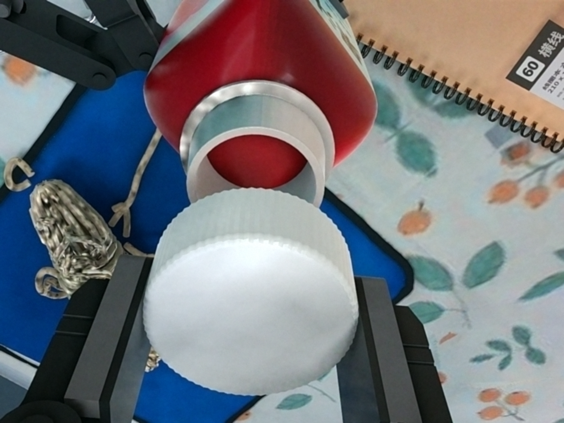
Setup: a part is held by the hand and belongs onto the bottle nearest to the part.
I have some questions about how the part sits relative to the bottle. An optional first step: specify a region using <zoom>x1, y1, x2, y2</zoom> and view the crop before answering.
<zoom>140, 60, 460, 380</zoom>
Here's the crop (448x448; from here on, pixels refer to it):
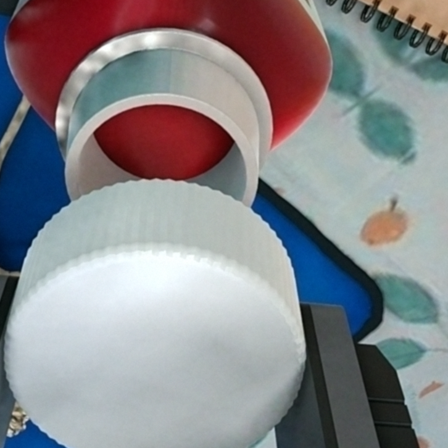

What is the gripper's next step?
Shift the part 4.9 mm toward the camera. Then push it straight on.

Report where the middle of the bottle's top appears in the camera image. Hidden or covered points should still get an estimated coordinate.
(161, 180)

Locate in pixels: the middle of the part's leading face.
(158, 295)

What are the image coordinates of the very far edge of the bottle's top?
(156, 257)

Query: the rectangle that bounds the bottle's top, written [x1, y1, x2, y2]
[64, 93, 257, 256]

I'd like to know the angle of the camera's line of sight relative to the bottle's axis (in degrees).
33°

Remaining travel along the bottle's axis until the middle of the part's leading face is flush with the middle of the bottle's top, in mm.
24.2 mm

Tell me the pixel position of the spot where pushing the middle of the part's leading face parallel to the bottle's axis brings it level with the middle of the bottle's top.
(164, 204)
